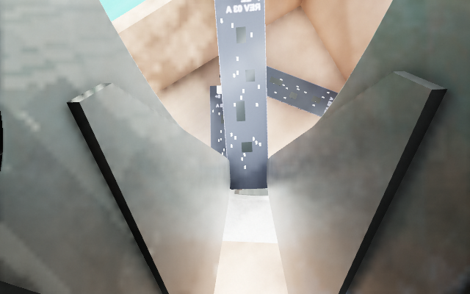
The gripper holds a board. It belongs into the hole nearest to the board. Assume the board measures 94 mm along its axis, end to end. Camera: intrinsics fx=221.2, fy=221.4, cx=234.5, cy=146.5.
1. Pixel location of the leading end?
[249, 188]
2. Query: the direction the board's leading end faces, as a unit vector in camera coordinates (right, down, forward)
[0.06, 0.96, 0.29]
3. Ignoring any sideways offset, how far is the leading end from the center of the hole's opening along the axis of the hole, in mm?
2.7 mm
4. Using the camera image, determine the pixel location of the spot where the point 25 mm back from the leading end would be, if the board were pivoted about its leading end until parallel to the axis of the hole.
[250, 141]
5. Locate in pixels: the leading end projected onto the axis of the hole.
[263, 187]
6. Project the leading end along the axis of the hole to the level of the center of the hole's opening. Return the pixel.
[248, 193]
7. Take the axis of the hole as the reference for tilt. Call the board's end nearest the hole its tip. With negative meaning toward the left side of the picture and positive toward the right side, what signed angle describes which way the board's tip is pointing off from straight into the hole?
+4°
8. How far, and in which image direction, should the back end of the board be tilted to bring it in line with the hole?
4° to the right
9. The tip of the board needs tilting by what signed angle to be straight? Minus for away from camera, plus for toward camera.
-2°
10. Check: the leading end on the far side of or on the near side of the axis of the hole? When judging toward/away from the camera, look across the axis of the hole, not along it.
near side
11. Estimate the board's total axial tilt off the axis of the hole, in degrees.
5 degrees
